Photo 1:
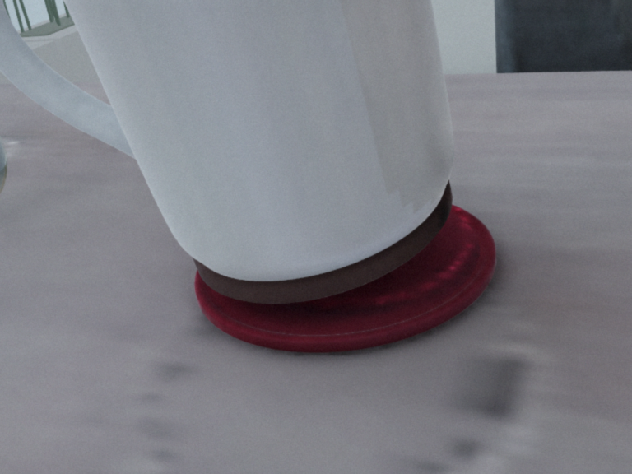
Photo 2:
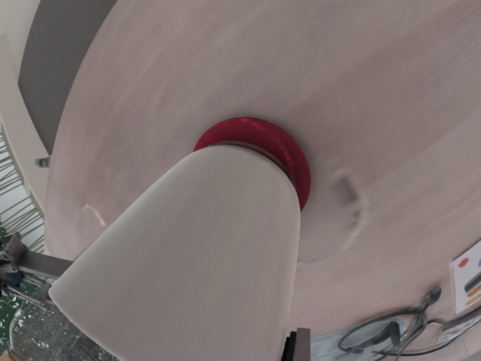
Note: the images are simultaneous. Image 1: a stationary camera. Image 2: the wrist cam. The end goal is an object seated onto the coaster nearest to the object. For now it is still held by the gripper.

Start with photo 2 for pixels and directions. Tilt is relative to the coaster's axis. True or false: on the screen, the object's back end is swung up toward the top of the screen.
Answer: False

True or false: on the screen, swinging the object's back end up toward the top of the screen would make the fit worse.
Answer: False

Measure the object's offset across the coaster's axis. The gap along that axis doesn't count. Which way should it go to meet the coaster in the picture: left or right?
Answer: Right

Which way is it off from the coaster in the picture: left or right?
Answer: Left

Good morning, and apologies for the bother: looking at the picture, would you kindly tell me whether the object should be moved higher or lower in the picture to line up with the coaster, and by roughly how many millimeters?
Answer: Higher, by 4 mm
